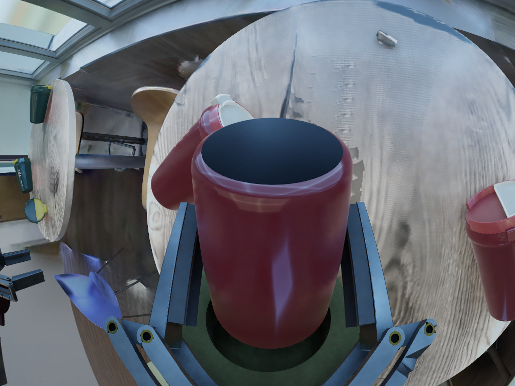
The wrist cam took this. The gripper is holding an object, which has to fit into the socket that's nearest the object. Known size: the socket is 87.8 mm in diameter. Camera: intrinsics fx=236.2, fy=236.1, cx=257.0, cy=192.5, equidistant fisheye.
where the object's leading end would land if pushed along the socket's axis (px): (270, 298)
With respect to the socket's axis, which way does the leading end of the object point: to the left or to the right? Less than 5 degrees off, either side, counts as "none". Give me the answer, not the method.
none
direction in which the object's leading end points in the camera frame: [0.04, 0.78, 0.63]
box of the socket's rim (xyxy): [205, 267, 330, 371]
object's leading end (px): (270, 292)
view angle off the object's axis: 27.1 degrees
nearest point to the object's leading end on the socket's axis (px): (268, 306)
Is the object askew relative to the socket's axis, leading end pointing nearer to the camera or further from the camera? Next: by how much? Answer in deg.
further, 7.8 degrees
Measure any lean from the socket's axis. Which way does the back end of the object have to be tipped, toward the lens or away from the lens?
Away from the lens
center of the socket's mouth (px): (268, 313)
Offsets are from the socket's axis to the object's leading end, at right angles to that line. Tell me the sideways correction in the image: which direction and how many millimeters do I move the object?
Left, 2 mm
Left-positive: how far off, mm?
-2 mm
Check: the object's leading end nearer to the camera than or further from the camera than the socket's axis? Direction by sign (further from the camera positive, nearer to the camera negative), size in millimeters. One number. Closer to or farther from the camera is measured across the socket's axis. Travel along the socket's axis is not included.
12
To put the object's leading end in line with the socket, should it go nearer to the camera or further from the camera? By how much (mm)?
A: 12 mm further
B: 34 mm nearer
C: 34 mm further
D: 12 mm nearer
D
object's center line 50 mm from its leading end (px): (271, 249)
